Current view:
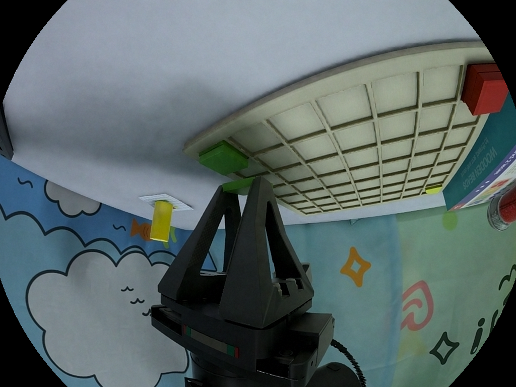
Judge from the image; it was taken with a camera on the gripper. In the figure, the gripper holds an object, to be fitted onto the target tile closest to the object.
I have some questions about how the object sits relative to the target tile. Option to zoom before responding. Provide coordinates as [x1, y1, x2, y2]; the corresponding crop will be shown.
[200, 110, 350, 260]
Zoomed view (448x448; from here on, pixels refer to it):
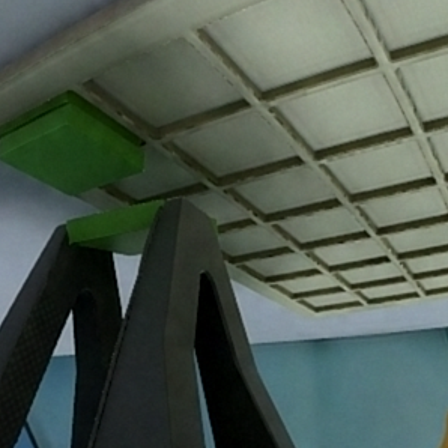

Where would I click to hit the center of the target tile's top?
(69, 164)

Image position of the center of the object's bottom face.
(143, 219)

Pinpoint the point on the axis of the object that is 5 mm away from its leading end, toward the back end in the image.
(145, 241)

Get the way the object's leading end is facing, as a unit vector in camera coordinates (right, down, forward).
[-0.07, -0.98, 0.17]

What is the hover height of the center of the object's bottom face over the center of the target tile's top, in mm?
11.7 mm

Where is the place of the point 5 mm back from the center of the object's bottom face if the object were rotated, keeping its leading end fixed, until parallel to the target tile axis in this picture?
(142, 240)

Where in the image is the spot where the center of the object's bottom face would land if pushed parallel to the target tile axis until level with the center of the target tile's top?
(146, 173)

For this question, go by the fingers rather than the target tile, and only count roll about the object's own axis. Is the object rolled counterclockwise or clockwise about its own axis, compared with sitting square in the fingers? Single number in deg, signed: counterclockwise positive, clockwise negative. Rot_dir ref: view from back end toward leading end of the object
-1.8

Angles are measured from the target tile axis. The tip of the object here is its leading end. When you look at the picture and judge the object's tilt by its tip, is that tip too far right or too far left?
The tip is too far left.

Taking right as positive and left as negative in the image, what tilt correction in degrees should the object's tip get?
8.1°

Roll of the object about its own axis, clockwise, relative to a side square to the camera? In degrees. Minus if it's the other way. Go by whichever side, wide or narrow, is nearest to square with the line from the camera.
-31.6

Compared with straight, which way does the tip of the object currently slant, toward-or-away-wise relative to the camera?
Toward the camera

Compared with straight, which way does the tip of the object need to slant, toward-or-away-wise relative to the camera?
Away from the camera

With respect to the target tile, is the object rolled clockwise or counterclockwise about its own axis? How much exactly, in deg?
clockwise, 7.0°
